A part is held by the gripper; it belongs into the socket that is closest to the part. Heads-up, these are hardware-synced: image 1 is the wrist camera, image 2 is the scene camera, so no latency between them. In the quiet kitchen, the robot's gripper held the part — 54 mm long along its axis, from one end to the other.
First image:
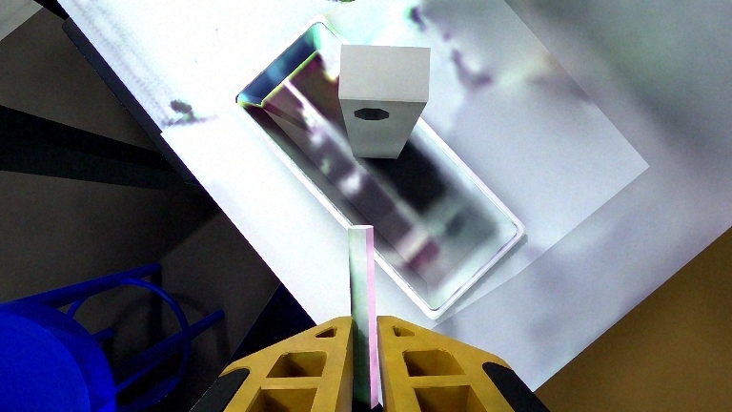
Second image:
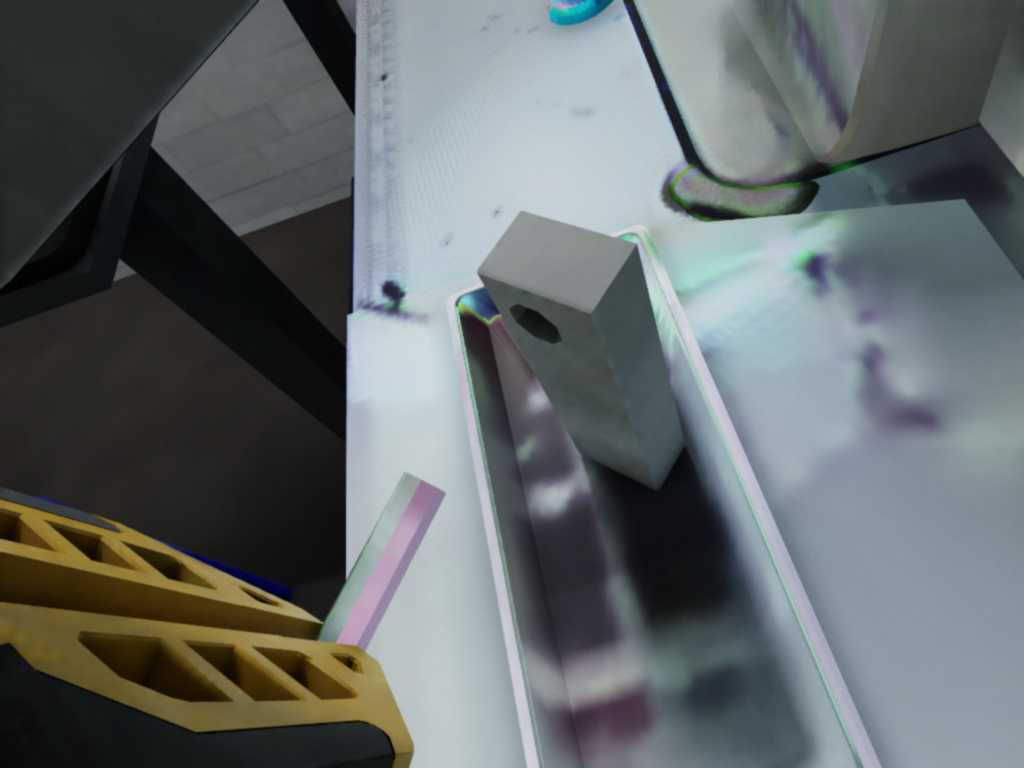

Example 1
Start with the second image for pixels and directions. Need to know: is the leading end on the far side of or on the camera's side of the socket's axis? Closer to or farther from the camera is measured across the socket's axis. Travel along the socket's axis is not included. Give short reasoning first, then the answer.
The second image: leading end at (425, 482), socket at (535, 324)
The first image: leading end at (360, 226), socket at (371, 114)
Let g be the gap along the axis, d the offset away from the second image's camera, and s the offset to the right in the second image
s ≈ -0.4 mm
In the second image it looks 31.8 mm out along the axis: 0.93 g + 0.36 d = 31.8
In the first image it looks -1.9 mm across the axis (right is positive): -0.55 d + 0.84 s = -1.9
Solving: g = 33.1 mm, d = 2.8 mm
Final answer: Far side
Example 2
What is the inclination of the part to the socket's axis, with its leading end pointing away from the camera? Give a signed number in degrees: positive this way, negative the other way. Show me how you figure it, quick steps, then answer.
Leading end at (425, 482)
20 mm back along its center line: (365, 595)
If it were straight, that would be at (352, 588)
The difference has a component of 0.6 px away from the camera
At about 0.64 px/mm, that's 0.6 / 0.64 = 0.9 mm
Its rear end leans asin(0.9 / 20) = 3° that way, so its leading end points towards the camera
Final answer: -3
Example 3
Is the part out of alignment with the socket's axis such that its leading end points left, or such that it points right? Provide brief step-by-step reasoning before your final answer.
Leading end at (425, 482)
20 mm back along its center line: (365, 595)
If it were straight, that would be at (352, 588)
The difference has a component of 15.0 px right
At about 6.3 px/mm, that's 15.0 / 6.3 = 2.4 mm
Its rear end leans asin(2.4 / 20) = 7° that way, so its leading end points left
Final answer: Left
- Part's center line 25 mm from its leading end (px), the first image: (363, 308)
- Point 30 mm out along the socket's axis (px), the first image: (367, 217)
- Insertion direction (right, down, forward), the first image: [0.04, -1.00, 0.03]
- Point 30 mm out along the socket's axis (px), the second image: (438, 467)
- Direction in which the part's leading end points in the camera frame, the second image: [0.44, -0.87, 0.22]
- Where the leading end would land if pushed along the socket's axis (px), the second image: (530, 328)
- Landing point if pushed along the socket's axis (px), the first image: (365, 117)
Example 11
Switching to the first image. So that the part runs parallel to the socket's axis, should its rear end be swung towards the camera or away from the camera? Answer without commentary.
Towards
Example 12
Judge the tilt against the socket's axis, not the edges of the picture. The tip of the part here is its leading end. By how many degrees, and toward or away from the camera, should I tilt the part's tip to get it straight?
6 degrees, away from the camera.
